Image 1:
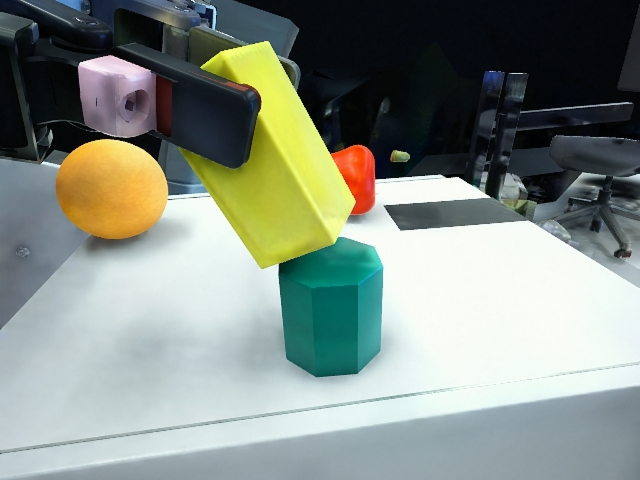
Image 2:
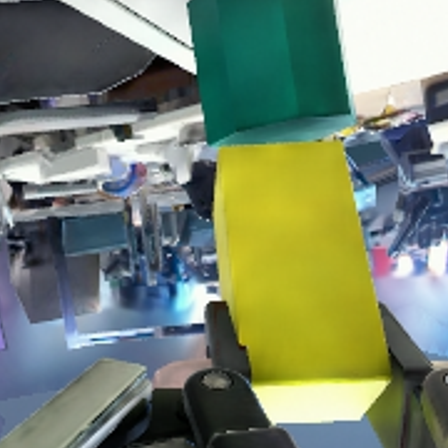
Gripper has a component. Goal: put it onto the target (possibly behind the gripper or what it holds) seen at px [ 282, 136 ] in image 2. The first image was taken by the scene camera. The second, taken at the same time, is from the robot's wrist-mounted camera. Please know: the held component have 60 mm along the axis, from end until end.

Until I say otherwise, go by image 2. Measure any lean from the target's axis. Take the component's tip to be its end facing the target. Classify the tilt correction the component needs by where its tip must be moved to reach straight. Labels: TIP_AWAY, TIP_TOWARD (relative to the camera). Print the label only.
TIP_TOWARD

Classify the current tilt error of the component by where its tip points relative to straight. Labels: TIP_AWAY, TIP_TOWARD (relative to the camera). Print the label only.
TIP_AWAY

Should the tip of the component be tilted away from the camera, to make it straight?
No

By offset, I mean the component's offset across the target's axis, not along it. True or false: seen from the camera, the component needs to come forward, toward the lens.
False

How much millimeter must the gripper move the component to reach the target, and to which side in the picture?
4.1 mm to the right

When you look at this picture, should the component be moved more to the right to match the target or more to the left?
right

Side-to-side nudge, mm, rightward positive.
4.1 mm
